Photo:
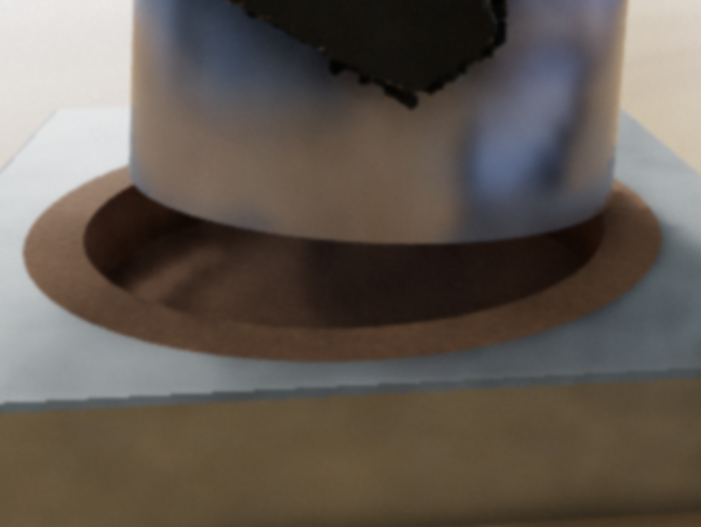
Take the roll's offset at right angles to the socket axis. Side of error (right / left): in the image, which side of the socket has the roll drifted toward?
Right
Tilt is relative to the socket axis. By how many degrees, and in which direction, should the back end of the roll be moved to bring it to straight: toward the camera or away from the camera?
4°, toward the camera
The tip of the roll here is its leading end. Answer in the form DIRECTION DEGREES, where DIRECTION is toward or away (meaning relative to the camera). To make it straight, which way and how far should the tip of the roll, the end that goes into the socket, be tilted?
away 4
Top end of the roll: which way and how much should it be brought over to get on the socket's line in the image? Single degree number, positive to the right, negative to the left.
-4°
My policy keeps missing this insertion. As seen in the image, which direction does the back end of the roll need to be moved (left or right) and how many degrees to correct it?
Left, 4 degrees
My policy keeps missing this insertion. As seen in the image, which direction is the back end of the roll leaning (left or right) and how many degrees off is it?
Right, 4 degrees
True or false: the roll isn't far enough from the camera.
False
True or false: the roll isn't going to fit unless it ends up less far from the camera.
True
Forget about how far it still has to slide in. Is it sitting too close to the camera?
No
